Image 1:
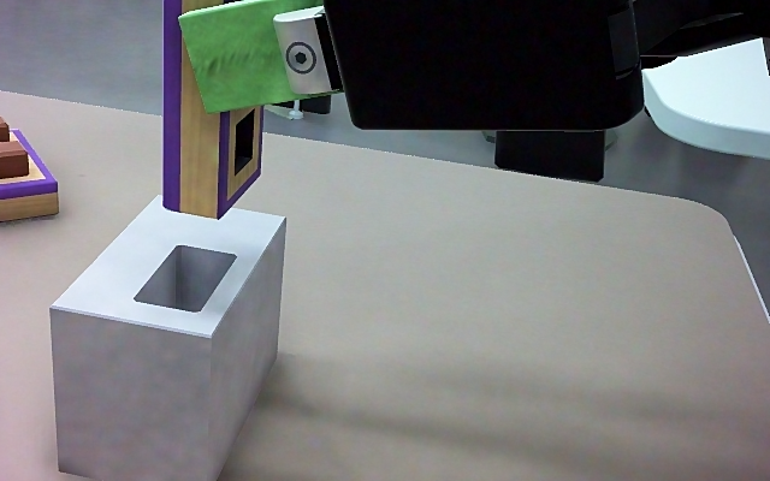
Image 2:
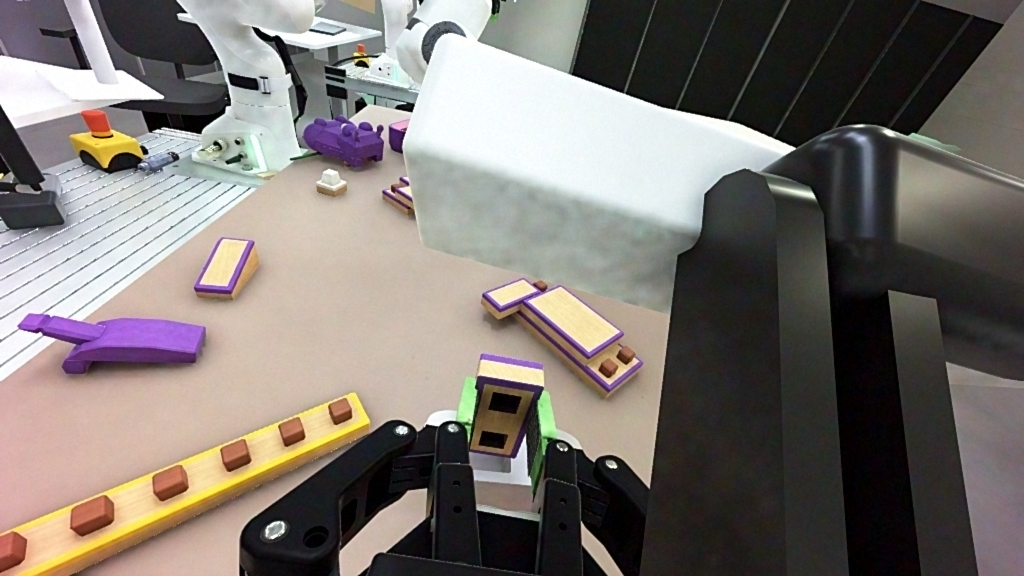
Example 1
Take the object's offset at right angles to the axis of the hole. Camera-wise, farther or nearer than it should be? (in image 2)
Nearer

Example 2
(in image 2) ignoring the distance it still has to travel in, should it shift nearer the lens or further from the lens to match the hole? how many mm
further from the lens, 7 mm

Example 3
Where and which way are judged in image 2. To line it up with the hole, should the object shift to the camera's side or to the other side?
the other side

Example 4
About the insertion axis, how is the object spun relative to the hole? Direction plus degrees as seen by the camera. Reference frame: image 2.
CW 2.6°
